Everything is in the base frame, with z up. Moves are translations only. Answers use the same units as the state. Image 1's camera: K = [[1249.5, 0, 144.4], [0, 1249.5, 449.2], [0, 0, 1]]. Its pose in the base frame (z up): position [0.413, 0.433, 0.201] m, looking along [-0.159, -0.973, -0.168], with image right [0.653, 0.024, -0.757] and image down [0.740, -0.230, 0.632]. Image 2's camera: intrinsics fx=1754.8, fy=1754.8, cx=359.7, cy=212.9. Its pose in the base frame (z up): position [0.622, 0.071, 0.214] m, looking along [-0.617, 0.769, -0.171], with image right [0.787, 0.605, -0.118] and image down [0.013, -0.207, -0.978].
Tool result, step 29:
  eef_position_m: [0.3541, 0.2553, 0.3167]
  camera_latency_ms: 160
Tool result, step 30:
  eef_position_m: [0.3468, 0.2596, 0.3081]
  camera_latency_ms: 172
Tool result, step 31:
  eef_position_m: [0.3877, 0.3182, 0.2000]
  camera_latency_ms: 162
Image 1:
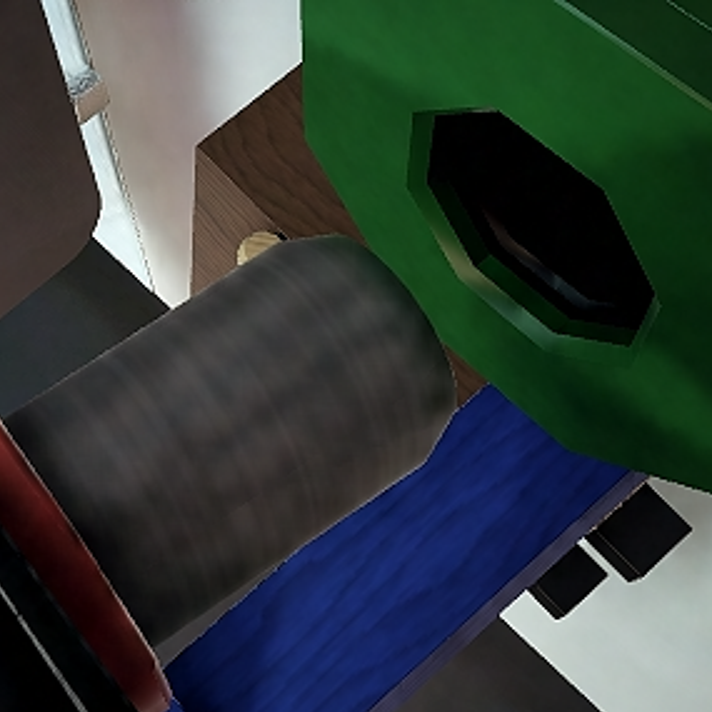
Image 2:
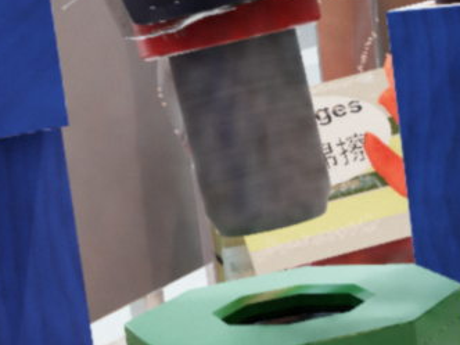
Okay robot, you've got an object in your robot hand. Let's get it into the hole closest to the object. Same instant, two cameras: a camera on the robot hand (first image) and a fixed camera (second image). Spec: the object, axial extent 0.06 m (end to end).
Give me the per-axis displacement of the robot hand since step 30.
[0.0409, 0.0586, -0.1081]

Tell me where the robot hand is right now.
[0.3877, 0.3182, 0.2000]

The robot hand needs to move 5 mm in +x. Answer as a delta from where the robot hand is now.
[0.0050, 0.0000, 0.0000]
